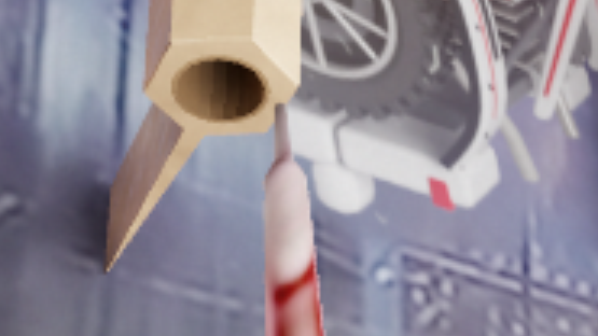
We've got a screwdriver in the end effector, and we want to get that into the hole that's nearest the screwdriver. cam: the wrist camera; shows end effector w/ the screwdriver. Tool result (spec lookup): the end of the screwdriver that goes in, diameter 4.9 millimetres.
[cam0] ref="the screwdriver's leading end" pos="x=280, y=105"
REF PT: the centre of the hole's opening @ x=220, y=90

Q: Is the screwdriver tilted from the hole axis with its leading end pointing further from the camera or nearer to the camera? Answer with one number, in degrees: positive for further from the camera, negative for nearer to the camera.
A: +5
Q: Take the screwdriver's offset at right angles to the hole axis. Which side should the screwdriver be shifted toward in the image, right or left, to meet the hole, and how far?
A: Left, 7.1 mm
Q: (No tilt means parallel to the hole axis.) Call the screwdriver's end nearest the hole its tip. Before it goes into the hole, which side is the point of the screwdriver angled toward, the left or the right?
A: It's angled toward the left.
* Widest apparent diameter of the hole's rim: 88 px
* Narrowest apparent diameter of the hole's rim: 60 px
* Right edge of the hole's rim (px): x=265, y=92
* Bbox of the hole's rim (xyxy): [176, 59, 264, 119]
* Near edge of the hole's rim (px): x=220, y=59
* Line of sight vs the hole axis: 50°
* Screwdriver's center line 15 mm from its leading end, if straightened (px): x=277, y=212
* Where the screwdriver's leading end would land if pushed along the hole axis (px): x=280, y=91
